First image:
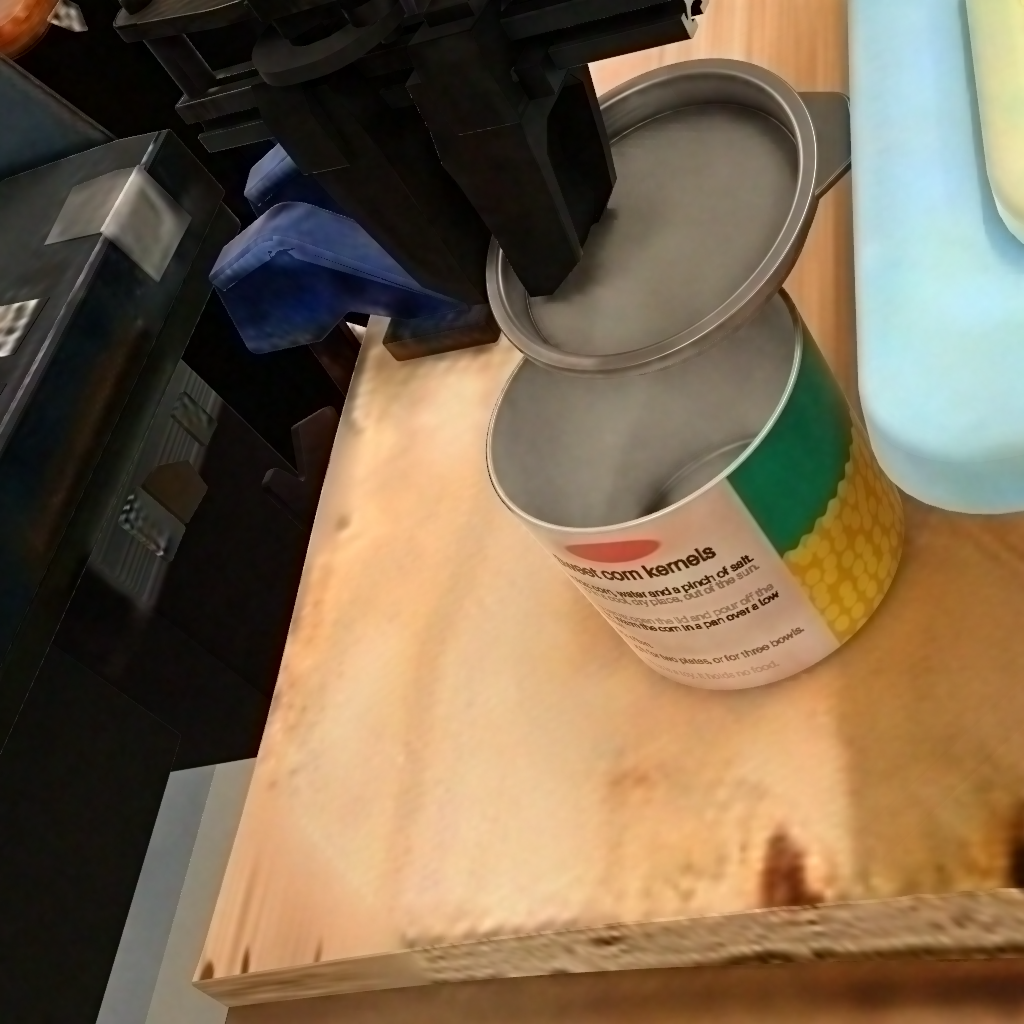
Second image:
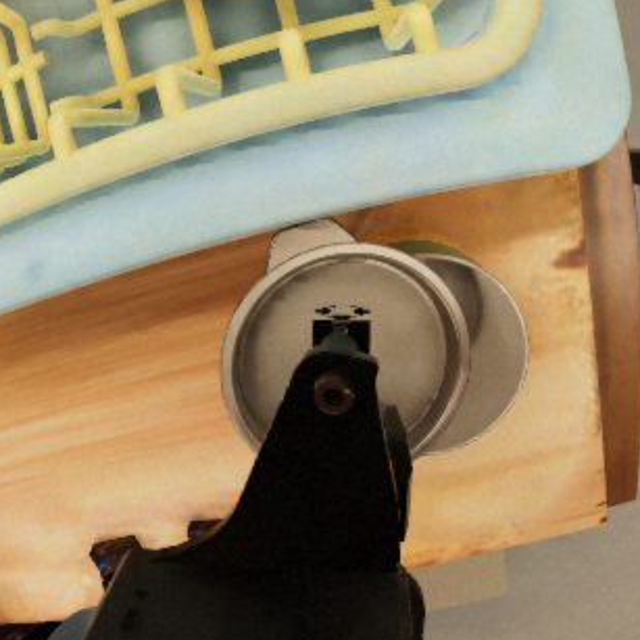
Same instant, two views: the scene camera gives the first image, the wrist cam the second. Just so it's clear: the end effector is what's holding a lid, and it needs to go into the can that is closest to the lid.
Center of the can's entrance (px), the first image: (634, 388)
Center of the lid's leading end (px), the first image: (664, 239)
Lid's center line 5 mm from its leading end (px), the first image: (650, 222)
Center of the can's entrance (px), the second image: (425, 361)
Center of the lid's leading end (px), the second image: (344, 360)
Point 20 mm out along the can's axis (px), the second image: (437, 390)
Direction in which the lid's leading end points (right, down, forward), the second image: [-0.20, -0.41, 0.89]
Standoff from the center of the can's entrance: 12 mm
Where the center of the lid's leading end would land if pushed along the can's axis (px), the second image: (343, 345)
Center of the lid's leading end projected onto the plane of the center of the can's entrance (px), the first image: (693, 285)

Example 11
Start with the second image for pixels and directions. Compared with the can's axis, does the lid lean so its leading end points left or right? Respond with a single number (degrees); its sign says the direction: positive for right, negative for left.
-10

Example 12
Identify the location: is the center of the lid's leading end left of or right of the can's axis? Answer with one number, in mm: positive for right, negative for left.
-21

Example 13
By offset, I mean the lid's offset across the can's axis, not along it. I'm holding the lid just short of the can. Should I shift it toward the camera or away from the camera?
I should shift it away from the camera.

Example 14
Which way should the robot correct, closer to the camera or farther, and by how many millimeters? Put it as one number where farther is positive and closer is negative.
+10 mm
